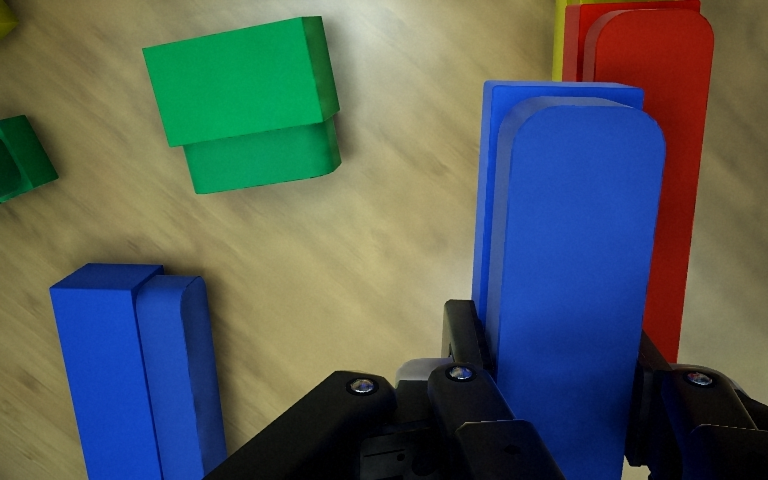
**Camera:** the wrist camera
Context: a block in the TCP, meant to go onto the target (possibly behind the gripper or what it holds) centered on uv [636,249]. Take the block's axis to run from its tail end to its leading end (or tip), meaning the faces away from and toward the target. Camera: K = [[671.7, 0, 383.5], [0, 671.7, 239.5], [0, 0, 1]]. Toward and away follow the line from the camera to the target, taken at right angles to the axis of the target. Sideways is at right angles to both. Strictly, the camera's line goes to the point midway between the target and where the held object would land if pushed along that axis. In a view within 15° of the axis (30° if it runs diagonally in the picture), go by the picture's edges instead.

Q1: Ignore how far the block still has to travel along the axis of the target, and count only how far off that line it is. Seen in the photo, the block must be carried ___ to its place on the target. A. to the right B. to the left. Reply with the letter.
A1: A
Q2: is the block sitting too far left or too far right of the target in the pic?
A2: too far left
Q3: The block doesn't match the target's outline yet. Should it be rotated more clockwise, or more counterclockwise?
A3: It should be rotated more counterclockwise.
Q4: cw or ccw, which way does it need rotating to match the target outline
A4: ccw
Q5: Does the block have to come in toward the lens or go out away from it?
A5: in
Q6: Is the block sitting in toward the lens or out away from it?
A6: out
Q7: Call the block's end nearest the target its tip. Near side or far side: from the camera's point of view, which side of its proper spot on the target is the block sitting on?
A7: Far side
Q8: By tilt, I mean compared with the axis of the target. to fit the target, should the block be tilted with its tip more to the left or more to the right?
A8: right
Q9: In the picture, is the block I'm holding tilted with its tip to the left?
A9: Yes
